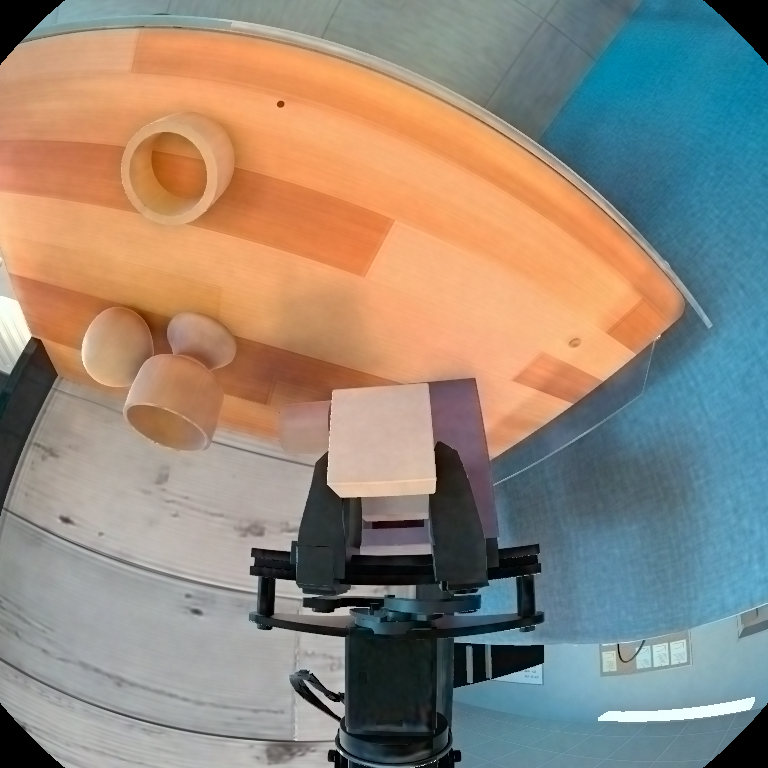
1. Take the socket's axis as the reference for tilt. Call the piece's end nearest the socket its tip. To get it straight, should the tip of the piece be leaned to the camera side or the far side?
Lean it 6° to the camera side.

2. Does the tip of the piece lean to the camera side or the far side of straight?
It leans to the far side, by 6°.

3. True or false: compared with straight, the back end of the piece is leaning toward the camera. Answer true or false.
true

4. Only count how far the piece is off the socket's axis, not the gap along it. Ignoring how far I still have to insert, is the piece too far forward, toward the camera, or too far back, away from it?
It's too far forward.

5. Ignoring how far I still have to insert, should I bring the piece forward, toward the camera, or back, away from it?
I should bring it back.

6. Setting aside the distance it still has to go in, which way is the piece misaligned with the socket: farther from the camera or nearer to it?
Nearer

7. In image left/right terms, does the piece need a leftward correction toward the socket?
Yes

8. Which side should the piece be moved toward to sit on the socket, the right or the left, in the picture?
left
